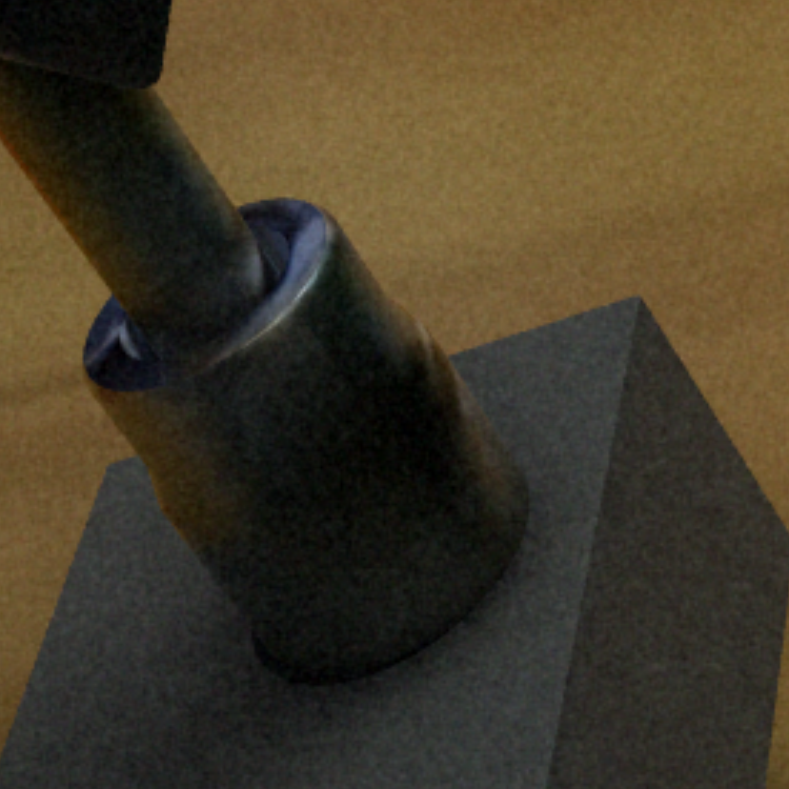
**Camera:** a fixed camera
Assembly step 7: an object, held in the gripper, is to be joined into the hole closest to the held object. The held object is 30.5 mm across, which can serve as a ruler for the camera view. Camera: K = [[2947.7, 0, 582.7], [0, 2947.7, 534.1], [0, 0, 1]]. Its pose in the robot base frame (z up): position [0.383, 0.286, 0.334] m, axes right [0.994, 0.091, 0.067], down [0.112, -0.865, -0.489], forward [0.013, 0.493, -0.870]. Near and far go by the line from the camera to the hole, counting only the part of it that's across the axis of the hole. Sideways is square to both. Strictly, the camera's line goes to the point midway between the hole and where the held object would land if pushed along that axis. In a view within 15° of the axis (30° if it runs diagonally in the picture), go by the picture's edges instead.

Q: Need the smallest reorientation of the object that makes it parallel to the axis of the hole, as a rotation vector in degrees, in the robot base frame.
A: [1, 0, 1]

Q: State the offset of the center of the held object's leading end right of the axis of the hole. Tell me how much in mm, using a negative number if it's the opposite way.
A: 0.9

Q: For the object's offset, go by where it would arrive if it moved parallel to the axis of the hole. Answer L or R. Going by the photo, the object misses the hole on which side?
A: R
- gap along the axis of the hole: 0.6 mm

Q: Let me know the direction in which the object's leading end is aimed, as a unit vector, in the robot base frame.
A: [0.54, -0.28, -0.80]
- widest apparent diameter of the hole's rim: 318 px
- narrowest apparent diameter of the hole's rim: 174 px
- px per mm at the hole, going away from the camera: 5.5
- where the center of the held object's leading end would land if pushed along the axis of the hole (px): (399, 565)
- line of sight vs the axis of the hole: 57 degrees

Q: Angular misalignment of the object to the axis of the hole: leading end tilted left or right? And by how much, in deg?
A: left, 1 degree
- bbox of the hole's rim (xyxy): [251, 449, 526, 684]
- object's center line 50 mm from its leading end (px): (120, 176)
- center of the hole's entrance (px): (387, 563)

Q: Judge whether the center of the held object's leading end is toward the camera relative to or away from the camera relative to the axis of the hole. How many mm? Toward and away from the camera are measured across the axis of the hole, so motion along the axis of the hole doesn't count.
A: toward, 1.6 mm

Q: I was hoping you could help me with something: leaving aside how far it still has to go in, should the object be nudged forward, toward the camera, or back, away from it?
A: back
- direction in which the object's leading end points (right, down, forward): [0.46, 0.69, 0.56]
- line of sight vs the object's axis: 57 degrees
